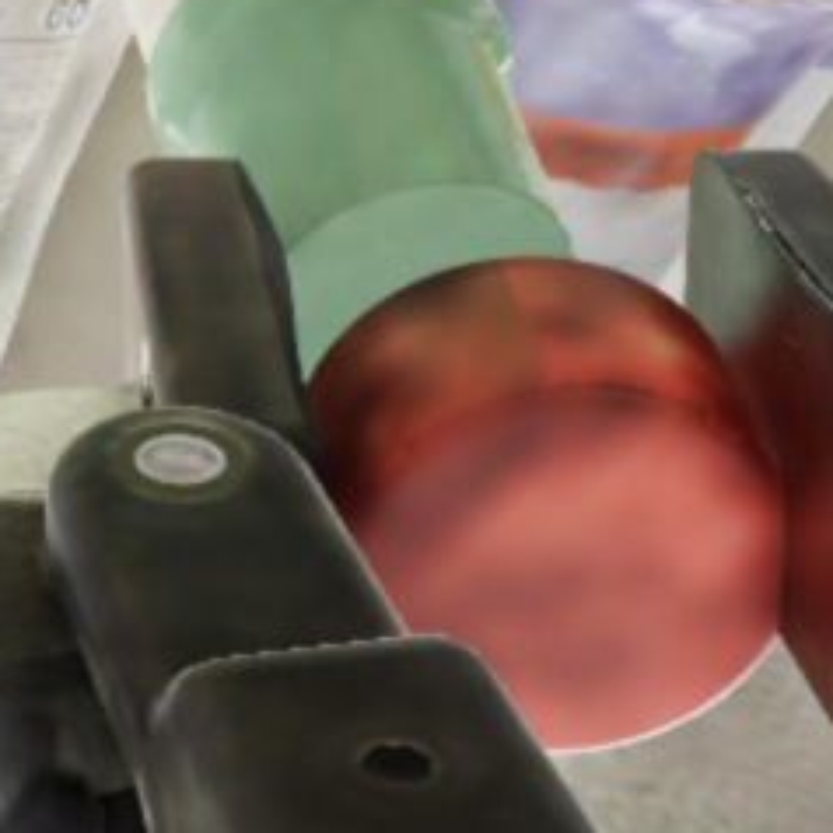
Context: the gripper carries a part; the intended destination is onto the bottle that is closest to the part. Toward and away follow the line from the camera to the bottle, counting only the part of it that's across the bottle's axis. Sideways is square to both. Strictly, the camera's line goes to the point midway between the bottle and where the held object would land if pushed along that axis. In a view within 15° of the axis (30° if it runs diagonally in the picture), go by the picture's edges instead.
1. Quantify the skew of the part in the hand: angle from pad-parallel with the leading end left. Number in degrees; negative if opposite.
1

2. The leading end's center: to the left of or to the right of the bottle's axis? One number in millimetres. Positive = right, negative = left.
2.3

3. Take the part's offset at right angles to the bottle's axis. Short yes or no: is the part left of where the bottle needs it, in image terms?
No

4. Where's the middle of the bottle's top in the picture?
(416, 300)

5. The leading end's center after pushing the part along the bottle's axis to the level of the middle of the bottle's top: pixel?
(452, 289)

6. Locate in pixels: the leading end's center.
(512, 439)

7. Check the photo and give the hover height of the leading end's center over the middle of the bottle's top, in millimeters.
12.1 mm

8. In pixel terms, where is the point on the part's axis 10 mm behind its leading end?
(554, 544)

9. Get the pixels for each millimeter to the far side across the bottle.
10.3

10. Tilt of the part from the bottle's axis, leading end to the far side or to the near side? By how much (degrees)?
Far side, 16°

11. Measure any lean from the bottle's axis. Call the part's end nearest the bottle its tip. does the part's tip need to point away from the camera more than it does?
no
